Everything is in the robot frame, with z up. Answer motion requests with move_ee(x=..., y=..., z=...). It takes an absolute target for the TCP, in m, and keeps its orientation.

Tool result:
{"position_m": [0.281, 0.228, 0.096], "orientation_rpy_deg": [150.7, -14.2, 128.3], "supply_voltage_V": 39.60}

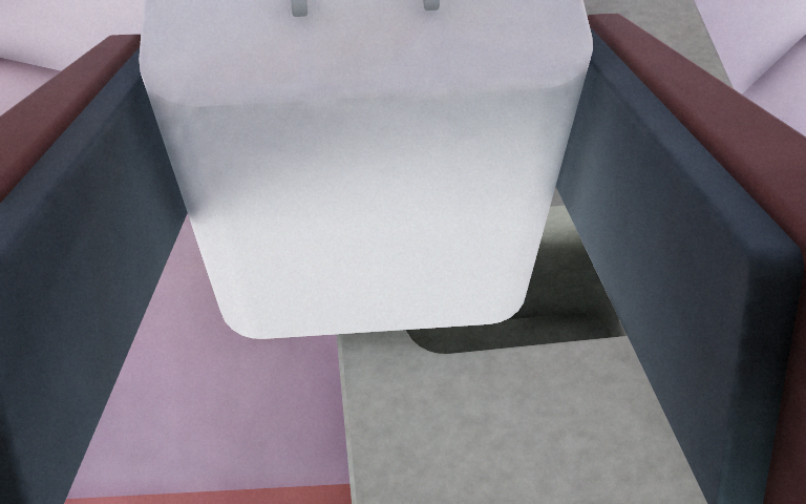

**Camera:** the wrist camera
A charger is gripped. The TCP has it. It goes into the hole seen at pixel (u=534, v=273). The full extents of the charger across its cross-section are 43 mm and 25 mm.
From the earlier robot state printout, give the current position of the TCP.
[0.281, 0.228, 0.096]
